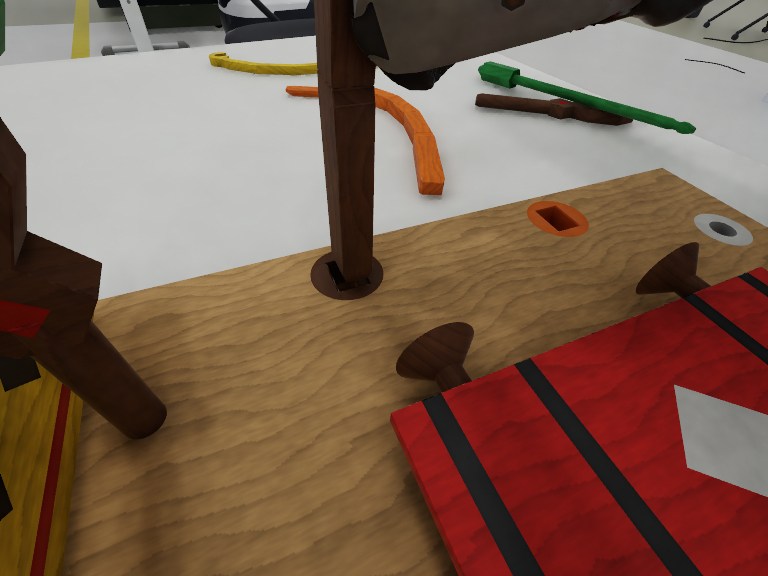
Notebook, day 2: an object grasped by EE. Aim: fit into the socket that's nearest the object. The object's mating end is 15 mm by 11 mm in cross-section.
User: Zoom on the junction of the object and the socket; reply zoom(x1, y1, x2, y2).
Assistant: zoom(250, 160, 460, 370)
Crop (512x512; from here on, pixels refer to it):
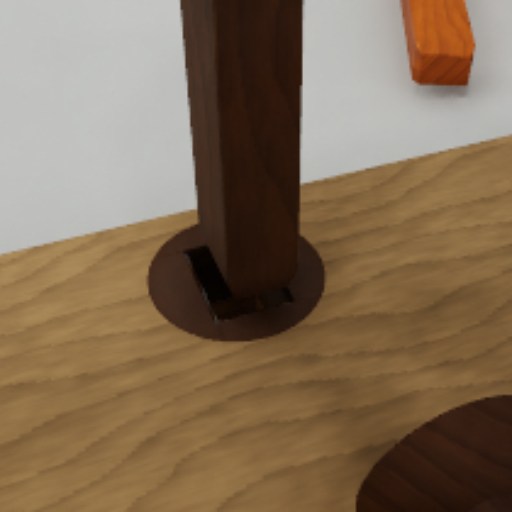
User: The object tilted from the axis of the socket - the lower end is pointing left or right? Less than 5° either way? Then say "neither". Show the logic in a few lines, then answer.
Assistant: Lower end at (248,267)
30 mm back along its center line: (242,100)
If it were straight, that would be at (244,104)
The difference has a component of 1.4 px left
At about 7.62 px/mm, that's 1.4 / 7.62 = 0.2 mm
Its top leans asin(0.2 / 30) = 0° that way
So: neither
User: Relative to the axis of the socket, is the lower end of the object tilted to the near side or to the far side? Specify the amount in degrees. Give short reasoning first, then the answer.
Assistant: Lower end at (248,267)
30 mm back along its center line: (242,100)
If it were straight, that would be at (244,104)
The difference has a component of 4.0 px to the far side
At about 4.36 px/mm, that's 4.0 / 4.36 = 0.9 mm
Its top leans asin(0.9 / 30) = 2° that way, so its lower end points to the near side
So: Near side, 2°
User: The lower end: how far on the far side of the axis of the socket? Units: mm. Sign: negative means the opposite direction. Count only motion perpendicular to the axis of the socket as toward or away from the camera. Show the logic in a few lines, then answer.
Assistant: Lower end at (248,267), socket at (236,275)
Gap along the axis ≈ 2.3 mm
Pushed straight in, it lands at (248,278)
Its miss has a component of 3.2 px to the near side
Scale that way ≈ 4.47 px/mm
Offset = 3.2 / 4.47 = 0.7 mm
So: -0.7
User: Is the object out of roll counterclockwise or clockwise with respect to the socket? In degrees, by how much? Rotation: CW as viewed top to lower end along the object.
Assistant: 0°
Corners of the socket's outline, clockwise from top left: (185,251), (255,234), (290,299), (216,319)
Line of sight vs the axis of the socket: 45°
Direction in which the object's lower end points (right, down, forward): [-0.04, 0.70, 0.71]
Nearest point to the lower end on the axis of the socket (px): (236,264)
